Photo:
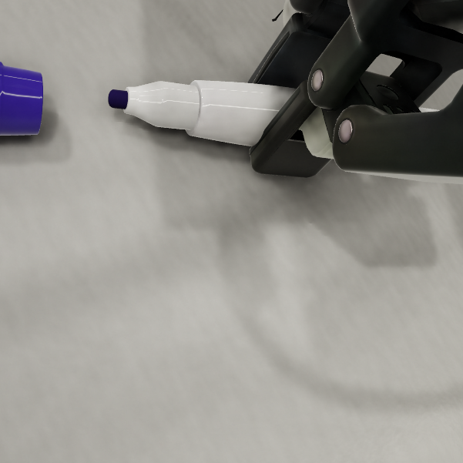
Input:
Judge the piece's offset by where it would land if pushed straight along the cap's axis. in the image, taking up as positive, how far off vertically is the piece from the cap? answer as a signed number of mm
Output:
+3 mm

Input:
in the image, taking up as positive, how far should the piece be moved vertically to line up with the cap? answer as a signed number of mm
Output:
-3 mm

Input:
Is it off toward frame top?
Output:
Yes
